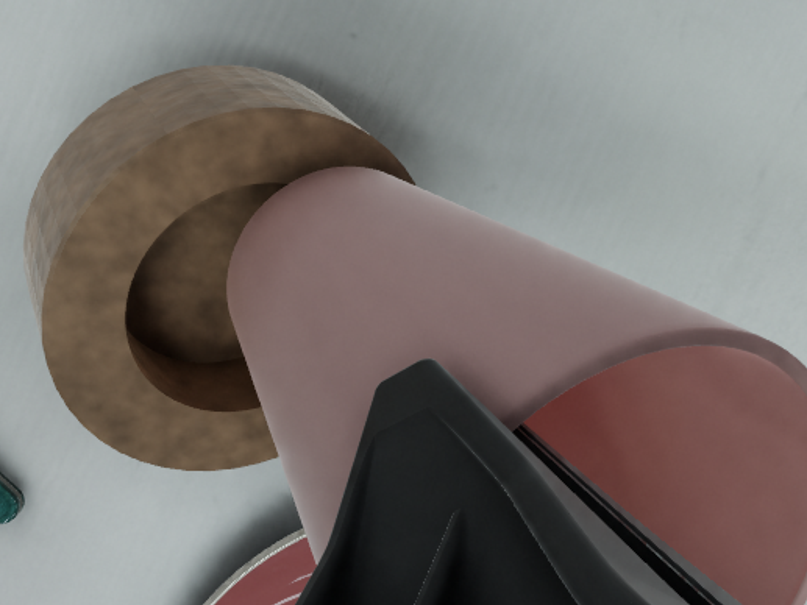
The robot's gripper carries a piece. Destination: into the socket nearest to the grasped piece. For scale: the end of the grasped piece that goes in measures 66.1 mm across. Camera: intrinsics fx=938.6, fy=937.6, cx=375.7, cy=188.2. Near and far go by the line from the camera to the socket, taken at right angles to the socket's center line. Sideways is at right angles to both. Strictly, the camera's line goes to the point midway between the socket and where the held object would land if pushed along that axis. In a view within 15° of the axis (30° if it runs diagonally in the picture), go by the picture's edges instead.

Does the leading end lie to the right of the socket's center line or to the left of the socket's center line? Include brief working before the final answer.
Leading end at (334, 271), socket at (255, 302)
Gap along the axis ≈ 4.2 mm
Pushed straight in, it lands at (328, 265)
Its miss has a component of 80.9 px to the right
Scale that way ≈ 3.71 px/mm
Offset = 80.9 / 3.71 = 21.8 mm
=> right

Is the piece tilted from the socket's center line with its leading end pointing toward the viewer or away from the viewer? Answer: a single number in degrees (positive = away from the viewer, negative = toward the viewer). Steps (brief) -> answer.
If it were straight, the piece would be seen about 36° from end-on
It's seen about 32° from end-on
Its rear end leans 36 - 32 = 4° toward the viewer, so its leading end points away from the viewer
=> 4
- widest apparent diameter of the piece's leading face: 224 px
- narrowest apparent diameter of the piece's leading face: 190 px
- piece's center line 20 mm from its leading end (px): (363, 302)
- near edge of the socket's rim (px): (183, 213)
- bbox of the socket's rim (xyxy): [125, 182, 371, 411]
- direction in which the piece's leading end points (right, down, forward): [-0.40, -0.31, 0.87]
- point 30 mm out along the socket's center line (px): (294, 360)
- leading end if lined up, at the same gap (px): (260, 309)
